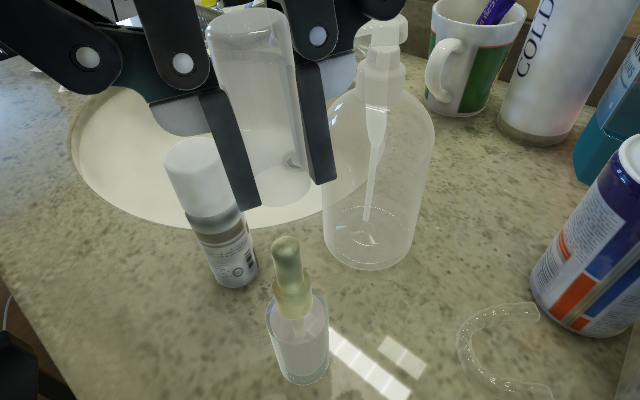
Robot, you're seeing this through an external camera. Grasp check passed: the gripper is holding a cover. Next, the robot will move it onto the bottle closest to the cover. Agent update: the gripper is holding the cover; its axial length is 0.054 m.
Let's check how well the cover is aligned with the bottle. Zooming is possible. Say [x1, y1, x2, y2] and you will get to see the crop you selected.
[140, 40, 370, 270]
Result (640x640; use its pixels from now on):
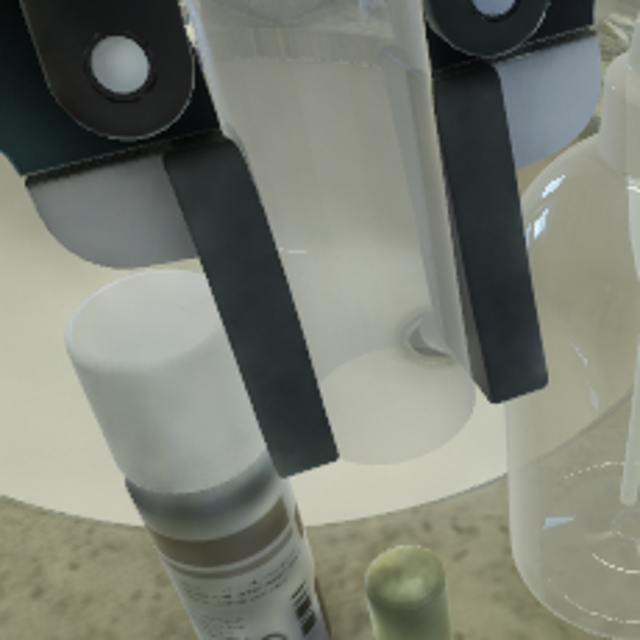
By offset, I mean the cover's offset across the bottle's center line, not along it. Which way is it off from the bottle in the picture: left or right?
Right
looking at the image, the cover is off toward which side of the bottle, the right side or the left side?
the right side
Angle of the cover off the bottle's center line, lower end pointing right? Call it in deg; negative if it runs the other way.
2.3
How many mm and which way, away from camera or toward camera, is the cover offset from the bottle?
2.6 mm away from the camera.
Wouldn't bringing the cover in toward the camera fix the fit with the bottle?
Yes
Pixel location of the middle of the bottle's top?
[404, 574]
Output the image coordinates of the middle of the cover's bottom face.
[391, 402]
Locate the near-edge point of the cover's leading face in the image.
[402, 463]
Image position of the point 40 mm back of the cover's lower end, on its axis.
[324, 99]
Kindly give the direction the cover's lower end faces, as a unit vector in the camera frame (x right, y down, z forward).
[0.08, 0.69, 0.72]
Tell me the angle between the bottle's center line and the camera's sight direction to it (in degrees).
37.3 deg
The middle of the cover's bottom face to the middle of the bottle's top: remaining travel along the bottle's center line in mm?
31.7 mm
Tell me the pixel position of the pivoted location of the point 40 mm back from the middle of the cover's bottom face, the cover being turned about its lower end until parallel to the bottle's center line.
[341, 98]
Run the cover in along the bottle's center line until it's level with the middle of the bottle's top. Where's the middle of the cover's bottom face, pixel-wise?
[417, 558]
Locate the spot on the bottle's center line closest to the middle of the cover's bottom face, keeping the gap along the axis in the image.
[375, 419]
